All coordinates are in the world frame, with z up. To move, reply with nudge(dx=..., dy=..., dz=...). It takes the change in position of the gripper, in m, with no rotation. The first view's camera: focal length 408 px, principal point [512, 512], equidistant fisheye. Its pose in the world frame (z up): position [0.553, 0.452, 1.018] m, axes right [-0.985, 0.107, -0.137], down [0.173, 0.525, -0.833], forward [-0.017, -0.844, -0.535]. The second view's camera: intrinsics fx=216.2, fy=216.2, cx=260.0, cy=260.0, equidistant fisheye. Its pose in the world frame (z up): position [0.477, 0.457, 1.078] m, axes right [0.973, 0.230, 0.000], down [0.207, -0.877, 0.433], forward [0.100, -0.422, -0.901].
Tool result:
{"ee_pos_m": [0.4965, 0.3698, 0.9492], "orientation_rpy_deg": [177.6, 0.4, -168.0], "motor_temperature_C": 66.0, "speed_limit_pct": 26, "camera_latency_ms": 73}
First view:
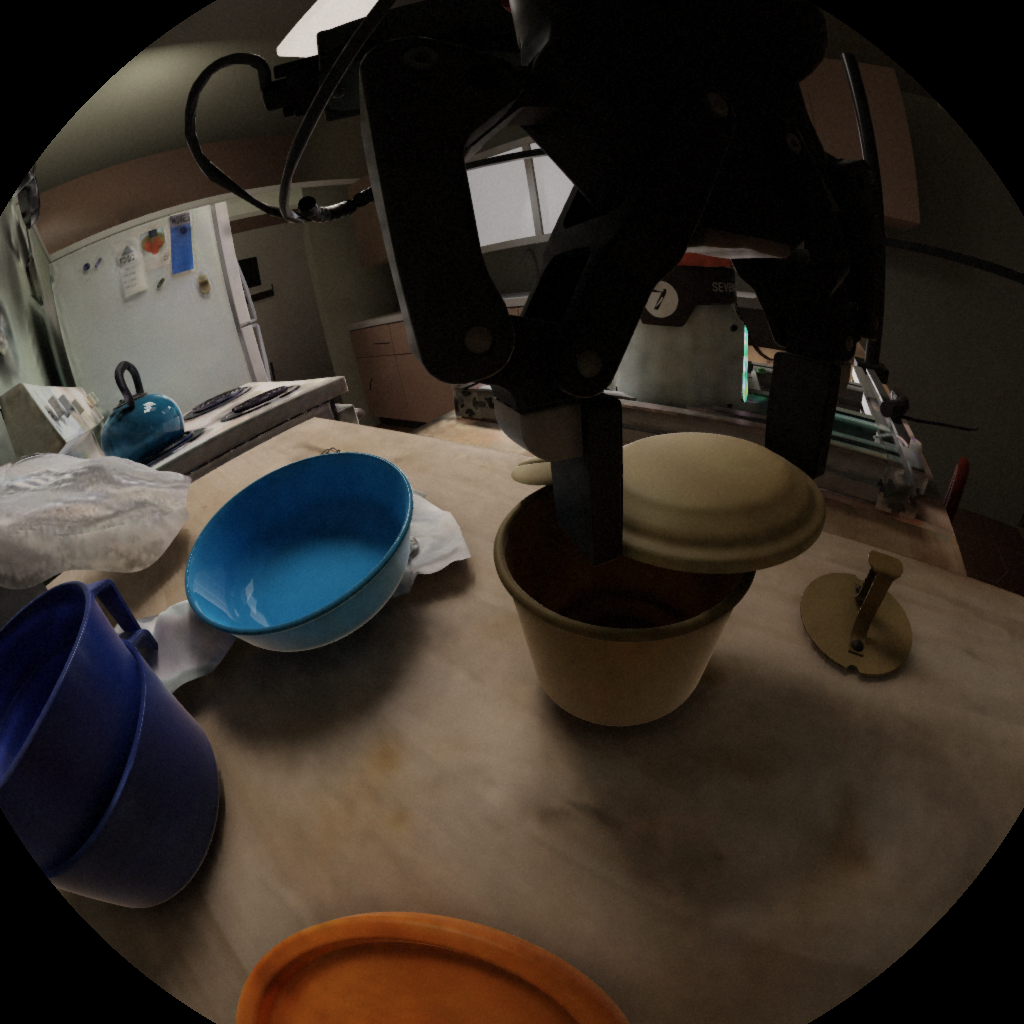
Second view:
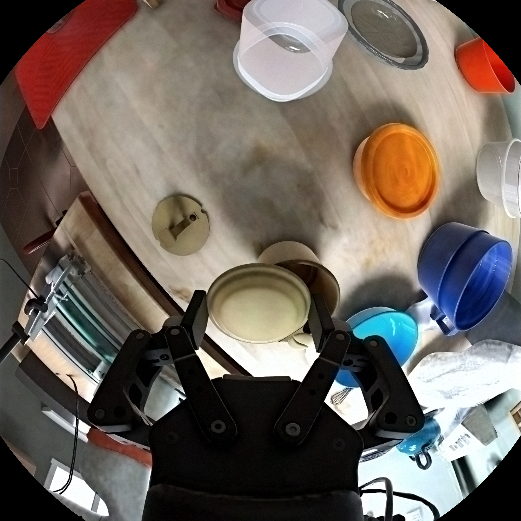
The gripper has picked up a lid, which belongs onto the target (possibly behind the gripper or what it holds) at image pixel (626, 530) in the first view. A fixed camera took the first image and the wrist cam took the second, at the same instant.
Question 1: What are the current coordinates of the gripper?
[0.4965, 0.3698, 0.9492]

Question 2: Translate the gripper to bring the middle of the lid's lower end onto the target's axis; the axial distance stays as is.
nudge(dx=0.0249, dy=0.0063, dz=0.0000)
